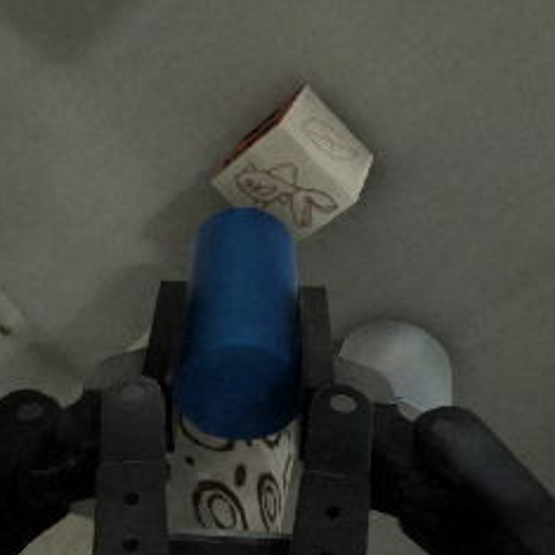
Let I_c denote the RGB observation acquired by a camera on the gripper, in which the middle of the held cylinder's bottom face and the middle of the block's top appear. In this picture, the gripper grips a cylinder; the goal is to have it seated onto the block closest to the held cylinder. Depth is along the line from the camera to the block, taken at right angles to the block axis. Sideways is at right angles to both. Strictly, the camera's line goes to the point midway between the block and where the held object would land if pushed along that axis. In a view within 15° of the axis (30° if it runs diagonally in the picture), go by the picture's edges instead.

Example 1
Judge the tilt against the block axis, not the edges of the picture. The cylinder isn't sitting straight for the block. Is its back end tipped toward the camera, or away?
Toward

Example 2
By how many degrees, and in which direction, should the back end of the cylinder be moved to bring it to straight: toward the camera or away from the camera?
7°, away from the camera

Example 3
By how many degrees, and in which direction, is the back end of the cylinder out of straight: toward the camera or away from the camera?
7°, toward the camera

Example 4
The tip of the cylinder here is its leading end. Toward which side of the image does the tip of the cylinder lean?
Left

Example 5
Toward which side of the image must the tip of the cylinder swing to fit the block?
Right

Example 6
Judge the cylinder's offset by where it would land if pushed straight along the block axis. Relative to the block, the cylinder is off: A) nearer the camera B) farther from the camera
B
